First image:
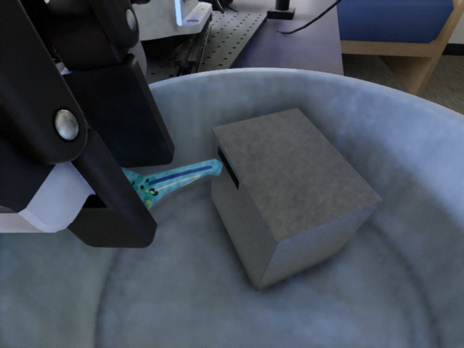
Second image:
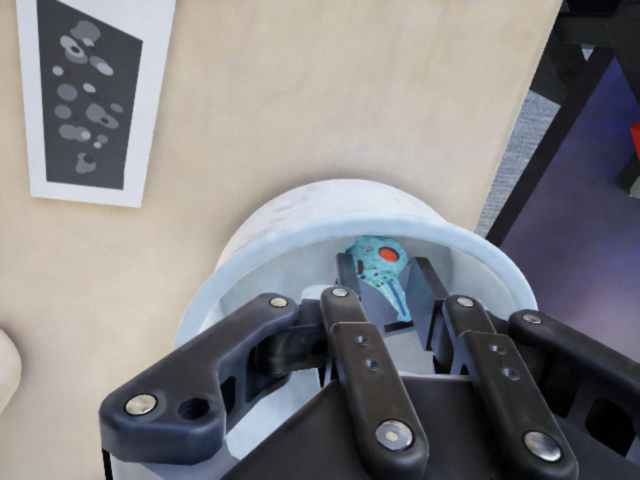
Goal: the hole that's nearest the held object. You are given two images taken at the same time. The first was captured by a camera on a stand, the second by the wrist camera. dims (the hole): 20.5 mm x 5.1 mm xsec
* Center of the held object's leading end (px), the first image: [222, 163]
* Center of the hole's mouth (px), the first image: [227, 166]
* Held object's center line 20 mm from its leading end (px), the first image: [173, 179]
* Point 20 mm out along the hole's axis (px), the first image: [177, 180]
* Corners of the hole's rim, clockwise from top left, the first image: [218, 144], [239, 182], [238, 190], [217, 153]
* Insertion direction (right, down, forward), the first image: [0.91, -0.27, 0.30]
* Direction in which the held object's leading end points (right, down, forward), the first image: [0.86, -0.30, 0.42]
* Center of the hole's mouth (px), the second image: [405, 324]
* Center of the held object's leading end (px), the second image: [409, 320]
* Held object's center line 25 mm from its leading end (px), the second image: [389, 285]
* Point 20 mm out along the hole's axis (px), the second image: [393, 293]
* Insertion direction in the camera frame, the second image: [0.36, 0.79, 0.49]
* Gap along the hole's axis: 1.4 mm
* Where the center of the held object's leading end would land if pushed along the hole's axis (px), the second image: [410, 322]
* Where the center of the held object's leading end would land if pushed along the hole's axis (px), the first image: [225, 162]
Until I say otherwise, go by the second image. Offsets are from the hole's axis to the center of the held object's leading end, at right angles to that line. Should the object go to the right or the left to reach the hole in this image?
The left
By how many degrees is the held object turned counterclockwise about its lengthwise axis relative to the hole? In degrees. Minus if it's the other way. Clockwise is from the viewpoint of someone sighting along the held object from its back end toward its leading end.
-1
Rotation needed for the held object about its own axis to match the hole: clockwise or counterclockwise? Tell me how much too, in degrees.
Counterclockwise, 1°
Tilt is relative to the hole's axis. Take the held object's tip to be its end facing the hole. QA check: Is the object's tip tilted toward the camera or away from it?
The tip is tilted 4° away from the camera.
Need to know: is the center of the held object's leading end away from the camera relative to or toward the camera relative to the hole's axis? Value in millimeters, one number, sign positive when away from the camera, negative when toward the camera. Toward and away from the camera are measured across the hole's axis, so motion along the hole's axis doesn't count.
0.0
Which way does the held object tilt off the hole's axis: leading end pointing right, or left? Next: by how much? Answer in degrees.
Right, 7°
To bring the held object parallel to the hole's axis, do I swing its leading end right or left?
Left
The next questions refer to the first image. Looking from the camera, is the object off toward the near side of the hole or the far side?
Far side
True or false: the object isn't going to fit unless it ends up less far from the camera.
True
